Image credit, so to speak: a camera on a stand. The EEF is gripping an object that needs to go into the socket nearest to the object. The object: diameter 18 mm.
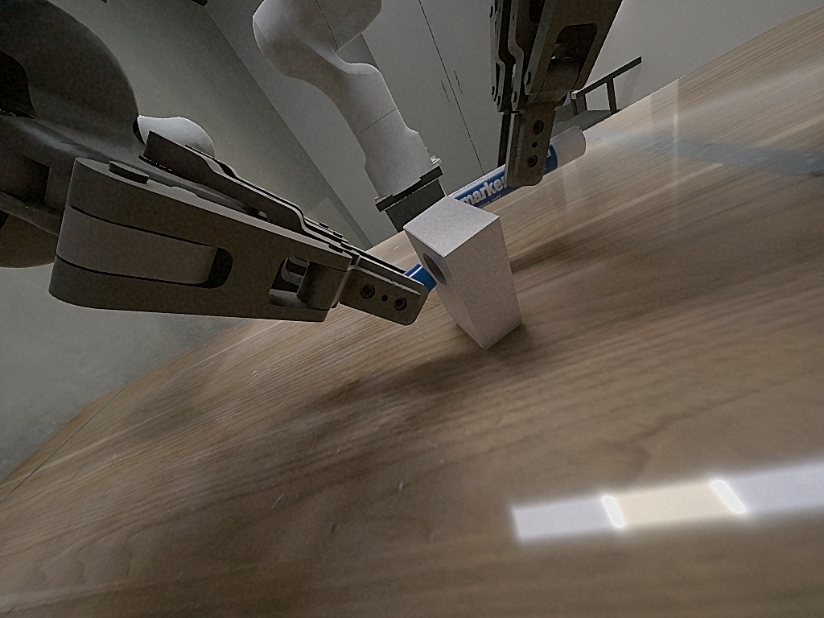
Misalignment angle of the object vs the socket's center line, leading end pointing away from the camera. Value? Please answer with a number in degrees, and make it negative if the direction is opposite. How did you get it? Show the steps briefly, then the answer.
If it were straight, the object would be seen about 80° from end-on
It's seen about 83° from end-on
Its tail end leans 83 - 80 = 3° away from the camera, so its leading end points towards the camera
Answer: -3
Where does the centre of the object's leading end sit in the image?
(427, 273)
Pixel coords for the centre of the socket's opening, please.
(434, 269)
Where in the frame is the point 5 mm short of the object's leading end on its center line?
(420, 280)
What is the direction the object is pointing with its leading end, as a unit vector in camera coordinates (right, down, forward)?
[0.73, -0.68, -0.01]
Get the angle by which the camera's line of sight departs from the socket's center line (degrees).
78°
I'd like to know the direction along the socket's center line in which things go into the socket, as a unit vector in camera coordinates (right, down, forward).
[0.80, -0.59, 0.06]
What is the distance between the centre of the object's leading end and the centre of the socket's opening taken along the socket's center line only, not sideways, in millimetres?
3.2 mm
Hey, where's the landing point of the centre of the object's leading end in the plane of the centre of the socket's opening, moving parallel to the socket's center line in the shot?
(432, 270)
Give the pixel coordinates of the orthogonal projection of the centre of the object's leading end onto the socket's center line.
(429, 273)
